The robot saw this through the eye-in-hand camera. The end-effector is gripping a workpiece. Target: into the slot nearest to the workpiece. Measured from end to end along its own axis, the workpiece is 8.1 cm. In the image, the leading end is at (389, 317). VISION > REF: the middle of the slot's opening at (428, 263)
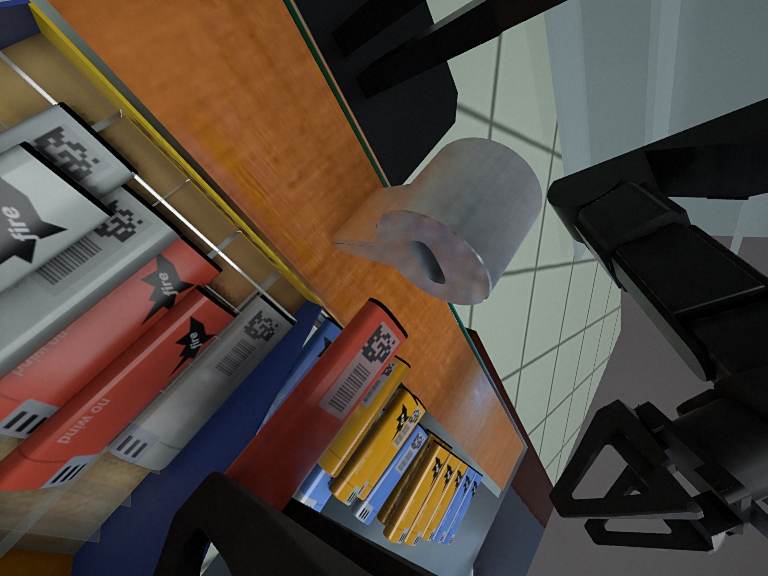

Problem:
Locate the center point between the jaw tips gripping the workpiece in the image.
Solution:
(234, 502)

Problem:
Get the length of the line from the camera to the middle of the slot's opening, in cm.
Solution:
12.4 cm

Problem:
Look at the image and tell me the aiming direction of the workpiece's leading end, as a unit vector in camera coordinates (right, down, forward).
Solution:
[0.60, -0.74, 0.31]

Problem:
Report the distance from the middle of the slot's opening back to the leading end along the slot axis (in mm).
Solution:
28.8

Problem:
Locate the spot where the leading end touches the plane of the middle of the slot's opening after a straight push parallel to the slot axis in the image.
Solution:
(430, 264)
